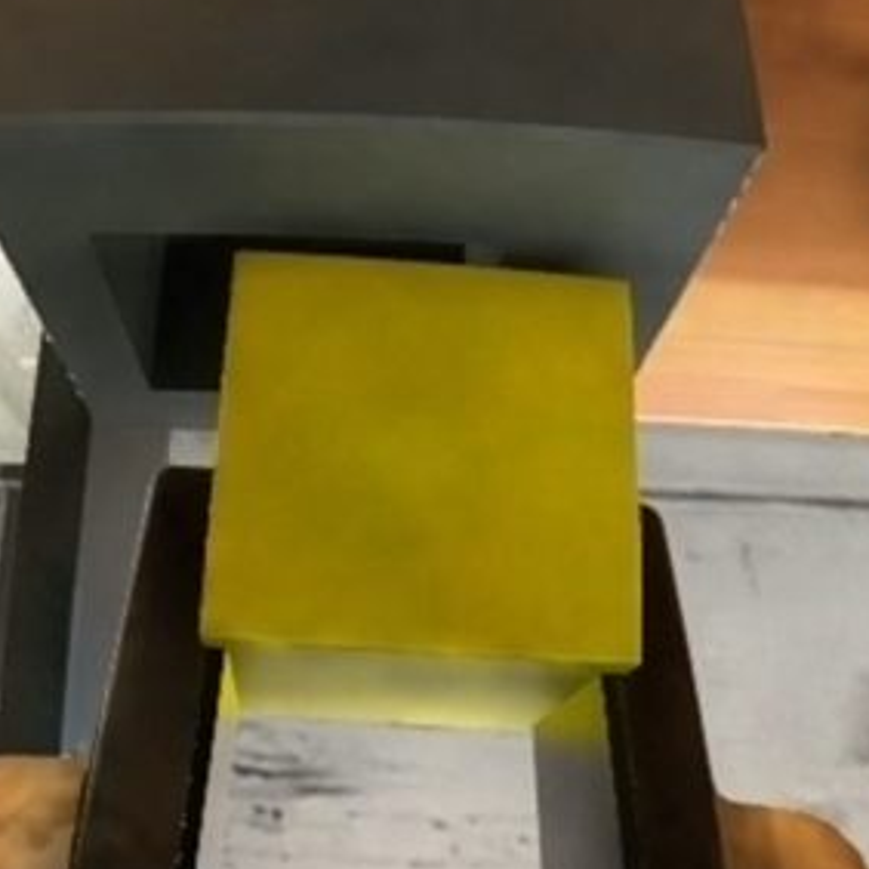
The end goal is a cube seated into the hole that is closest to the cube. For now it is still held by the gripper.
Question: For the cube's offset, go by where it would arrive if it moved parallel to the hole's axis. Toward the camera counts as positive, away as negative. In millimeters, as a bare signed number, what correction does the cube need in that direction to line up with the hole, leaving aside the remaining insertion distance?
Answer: -3.1
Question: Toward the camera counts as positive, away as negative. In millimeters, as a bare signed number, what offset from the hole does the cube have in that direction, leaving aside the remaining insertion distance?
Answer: 3.1
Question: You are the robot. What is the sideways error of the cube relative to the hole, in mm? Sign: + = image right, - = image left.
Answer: +9.8 mm
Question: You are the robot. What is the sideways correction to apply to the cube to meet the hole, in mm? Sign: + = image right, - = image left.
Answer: -9.8 mm
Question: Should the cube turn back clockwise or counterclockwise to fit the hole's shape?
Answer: counterclockwise
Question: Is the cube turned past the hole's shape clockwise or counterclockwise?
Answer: clockwise
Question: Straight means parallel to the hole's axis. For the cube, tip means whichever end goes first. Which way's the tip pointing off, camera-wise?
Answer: Away from the camera.
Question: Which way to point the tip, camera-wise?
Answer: Toward the camera.
